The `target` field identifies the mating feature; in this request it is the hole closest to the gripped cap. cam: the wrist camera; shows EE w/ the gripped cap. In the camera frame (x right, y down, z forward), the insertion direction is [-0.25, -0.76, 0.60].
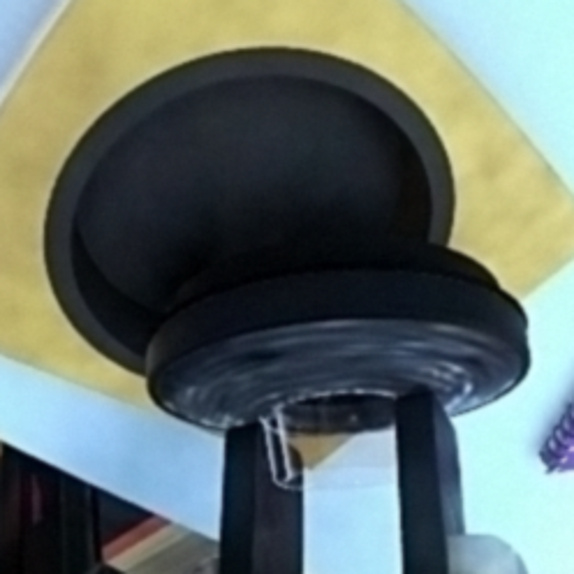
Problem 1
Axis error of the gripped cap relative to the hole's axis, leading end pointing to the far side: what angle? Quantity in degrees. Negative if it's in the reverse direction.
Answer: -21

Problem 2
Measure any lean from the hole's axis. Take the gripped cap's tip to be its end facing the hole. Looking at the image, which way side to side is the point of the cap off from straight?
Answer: Right

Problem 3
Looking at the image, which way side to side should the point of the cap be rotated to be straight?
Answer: Left

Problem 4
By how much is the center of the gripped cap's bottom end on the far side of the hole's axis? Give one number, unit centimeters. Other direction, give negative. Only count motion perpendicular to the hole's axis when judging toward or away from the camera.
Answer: +1.2

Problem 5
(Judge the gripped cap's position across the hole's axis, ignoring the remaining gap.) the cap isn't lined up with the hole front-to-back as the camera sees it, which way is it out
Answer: back, away from the camera

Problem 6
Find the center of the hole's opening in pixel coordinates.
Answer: [257, 248]

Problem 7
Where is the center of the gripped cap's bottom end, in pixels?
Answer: [335, 320]

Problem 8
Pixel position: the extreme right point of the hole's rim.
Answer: [431, 192]

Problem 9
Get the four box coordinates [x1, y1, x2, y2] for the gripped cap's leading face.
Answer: [167, 234, 501, 374]

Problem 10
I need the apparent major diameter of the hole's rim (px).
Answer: 367 px

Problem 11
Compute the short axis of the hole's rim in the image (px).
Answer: 292 px

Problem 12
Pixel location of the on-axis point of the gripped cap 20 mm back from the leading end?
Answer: [341, 413]

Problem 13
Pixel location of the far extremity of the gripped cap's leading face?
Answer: [360, 371]

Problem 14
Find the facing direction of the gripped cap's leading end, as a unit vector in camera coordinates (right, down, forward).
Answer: [-0.06, -0.97, 0.25]

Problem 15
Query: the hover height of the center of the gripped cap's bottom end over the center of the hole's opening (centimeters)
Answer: 1.6 cm

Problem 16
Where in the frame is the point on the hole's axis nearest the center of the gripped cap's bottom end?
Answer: [271, 295]

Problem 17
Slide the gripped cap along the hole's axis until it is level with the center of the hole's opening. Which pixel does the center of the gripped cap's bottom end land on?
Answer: [317, 274]
